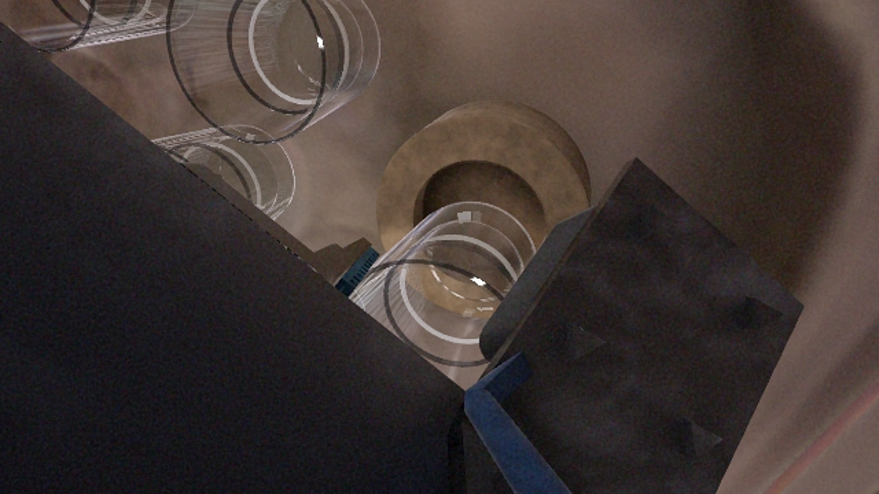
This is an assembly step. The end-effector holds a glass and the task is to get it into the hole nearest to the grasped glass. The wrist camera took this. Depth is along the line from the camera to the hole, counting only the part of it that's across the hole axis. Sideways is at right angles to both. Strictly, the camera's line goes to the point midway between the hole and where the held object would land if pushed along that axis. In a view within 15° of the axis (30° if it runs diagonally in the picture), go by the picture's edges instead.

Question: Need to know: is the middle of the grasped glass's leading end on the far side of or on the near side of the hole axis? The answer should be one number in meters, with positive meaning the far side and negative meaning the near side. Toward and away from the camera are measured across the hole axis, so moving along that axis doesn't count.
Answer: 0.0102
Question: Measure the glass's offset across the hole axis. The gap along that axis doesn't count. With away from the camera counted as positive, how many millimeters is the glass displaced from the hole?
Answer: 10.2 mm
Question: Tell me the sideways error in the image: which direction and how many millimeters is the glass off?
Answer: Right, 4.7 mm
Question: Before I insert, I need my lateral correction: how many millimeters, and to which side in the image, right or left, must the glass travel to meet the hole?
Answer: 4.7 mm, left
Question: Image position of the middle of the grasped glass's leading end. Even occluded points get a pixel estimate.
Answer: (474, 258)
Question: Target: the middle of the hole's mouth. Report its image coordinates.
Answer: (477, 226)
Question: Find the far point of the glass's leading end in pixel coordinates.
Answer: (451, 303)
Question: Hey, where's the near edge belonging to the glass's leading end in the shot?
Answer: (501, 206)
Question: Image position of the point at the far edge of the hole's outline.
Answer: (451, 277)
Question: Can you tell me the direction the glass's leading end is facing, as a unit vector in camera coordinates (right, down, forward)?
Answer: [0.27, -0.41, 0.87]
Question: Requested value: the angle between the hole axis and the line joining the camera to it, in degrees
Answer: 25
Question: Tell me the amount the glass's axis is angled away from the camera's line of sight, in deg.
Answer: 29
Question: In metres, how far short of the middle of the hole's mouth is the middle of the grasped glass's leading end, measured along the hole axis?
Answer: 0.0047 m
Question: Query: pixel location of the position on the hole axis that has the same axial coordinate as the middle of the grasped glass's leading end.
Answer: (474, 230)
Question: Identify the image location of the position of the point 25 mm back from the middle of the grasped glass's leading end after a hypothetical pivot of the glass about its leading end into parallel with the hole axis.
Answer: (459, 290)
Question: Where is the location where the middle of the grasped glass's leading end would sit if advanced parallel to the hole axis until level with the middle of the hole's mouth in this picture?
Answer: (477, 253)
